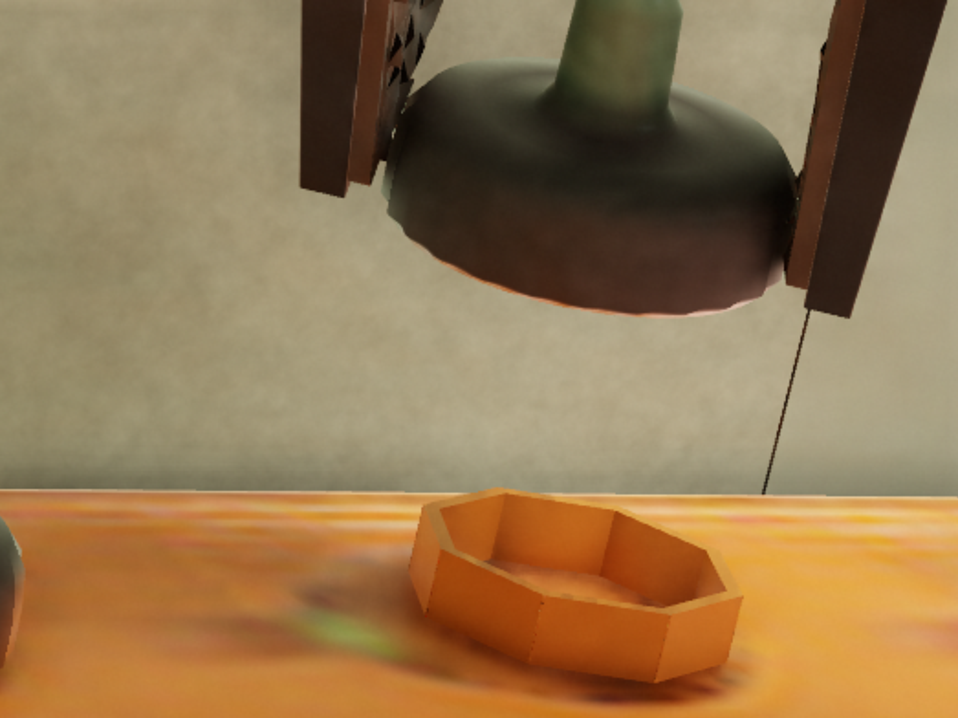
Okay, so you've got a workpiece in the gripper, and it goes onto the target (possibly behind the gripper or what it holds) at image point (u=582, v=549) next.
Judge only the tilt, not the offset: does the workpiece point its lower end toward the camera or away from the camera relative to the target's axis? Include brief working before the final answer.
Lower end at (580, 237)
20 mm back along its center line: (626, 23)
If it were straight, that would be at (632, 18)
The difference has a component of 5.3 px toward the camera
At about 2.67 px/mm, that's 5.3 / 2.67 = 2.0 mm
Its rear end leans asin(2.0 / 20) = 6° that way, so its lower end points away from the camera
Answer: Away

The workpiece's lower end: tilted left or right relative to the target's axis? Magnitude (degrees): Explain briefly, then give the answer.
Lower end at (580, 237)
20 mm back along its center line: (626, 23)
If it were straight, that would be at (632, 18)
The difference has a component of 4.4 px left
At about 11.65 px/mm, that's 4.4 / 11.65 = 0.4 mm
Its rear end leans asin(0.4 / 20) = 1° that way, so its lower end points right
Answer: 1° right

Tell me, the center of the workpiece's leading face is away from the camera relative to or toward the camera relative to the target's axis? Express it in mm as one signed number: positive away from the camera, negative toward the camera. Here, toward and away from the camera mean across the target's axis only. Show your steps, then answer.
Lower end at (580, 237), target at (582, 549)
Gap along the axis ≈ 32.4 mm
Pushed straight on, it lands at (500, 579)
Its miss has a component of 47.8 px toward the camera
Scale that way ≈ 3.51 px/mm
Offset = 47.8 / 3.51 = 13.6 mm
Answer: -13.6

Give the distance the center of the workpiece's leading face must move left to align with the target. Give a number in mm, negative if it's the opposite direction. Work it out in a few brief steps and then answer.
Lower end at (580, 237), target at (582, 549)
Gap along the axis ≈ 32.4 mm
Pushed straight on, it lands at (500, 579)
Its miss has a component of 72.2 px left
Scale that way ≈ 11.09 px/mm
Offset = 72.2 / 11.09 = 6.5 mm
Answer: -6.5

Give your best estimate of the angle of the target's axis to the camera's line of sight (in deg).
72

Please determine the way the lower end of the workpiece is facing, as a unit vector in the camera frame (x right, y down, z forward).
[-0.15, 0.88, 0.45]
